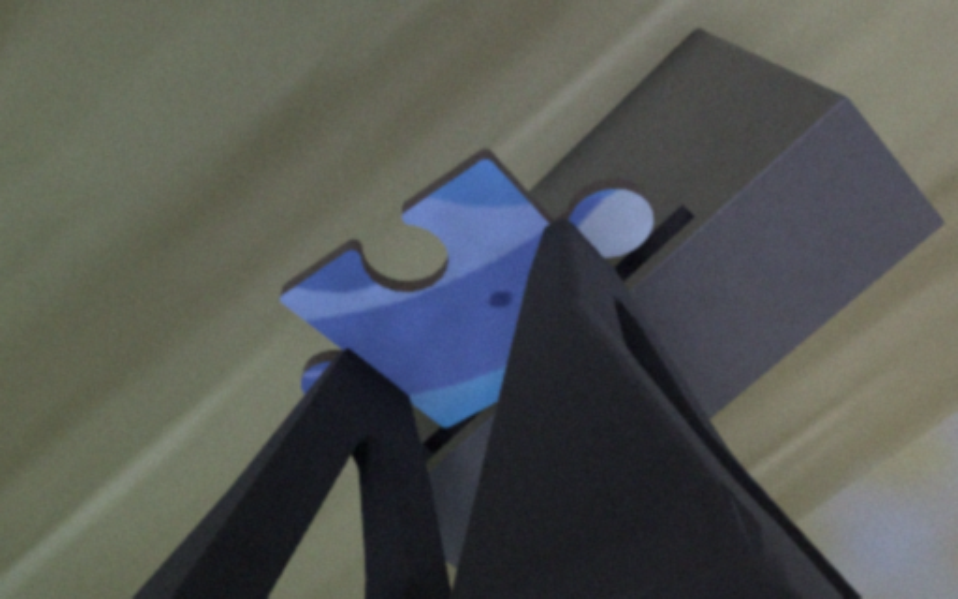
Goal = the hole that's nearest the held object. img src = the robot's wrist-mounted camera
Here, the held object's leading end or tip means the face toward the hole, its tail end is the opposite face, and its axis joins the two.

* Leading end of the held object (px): (537, 374)
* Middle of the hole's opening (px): (549, 338)
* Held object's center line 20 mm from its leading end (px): (462, 305)
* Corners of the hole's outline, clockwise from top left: (421, 444), (682, 204), (695, 216), (423, 464)
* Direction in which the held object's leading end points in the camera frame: [0.62, 0.57, 0.54]
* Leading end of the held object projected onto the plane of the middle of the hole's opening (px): (558, 391)
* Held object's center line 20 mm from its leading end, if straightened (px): (451, 302)
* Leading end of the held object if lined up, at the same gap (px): (529, 321)

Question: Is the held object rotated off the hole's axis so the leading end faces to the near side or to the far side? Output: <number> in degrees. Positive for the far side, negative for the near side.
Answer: 9

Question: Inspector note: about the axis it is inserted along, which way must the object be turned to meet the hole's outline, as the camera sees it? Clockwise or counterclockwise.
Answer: counterclockwise

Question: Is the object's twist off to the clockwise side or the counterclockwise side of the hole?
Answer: clockwise

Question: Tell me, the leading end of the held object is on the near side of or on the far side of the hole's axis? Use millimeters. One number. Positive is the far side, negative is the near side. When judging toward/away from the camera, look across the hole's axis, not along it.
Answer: -14.6

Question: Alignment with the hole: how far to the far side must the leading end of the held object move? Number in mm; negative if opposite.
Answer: 14.6

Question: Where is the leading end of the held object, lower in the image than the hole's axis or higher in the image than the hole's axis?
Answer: Lower

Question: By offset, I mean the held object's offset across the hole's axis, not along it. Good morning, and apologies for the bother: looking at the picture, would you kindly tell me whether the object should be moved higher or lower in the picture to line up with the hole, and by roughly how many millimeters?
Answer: Higher, by 6.0 mm
